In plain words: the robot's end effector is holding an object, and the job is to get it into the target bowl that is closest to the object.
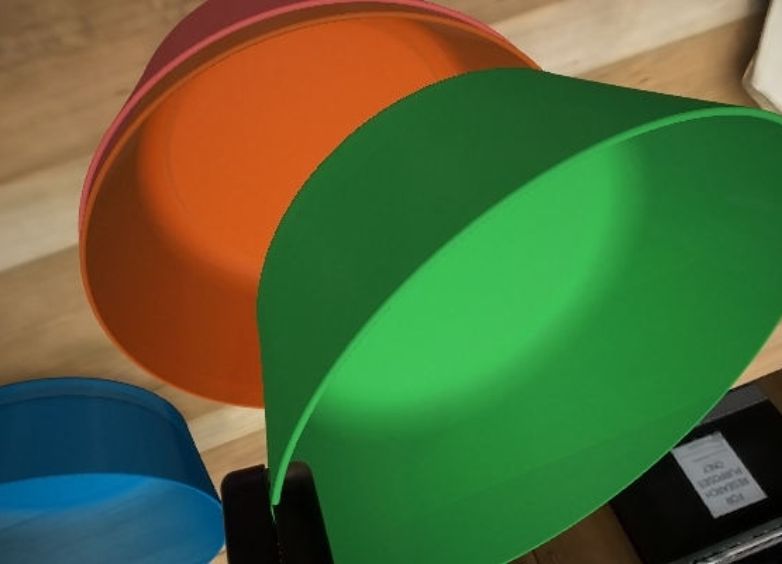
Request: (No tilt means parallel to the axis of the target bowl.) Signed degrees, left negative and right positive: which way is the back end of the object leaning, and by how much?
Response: +10°
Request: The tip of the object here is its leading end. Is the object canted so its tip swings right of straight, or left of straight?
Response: Left
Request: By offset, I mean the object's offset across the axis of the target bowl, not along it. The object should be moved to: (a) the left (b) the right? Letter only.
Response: a
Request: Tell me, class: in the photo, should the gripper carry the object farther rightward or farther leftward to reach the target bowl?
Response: It should carry it farther leftward.
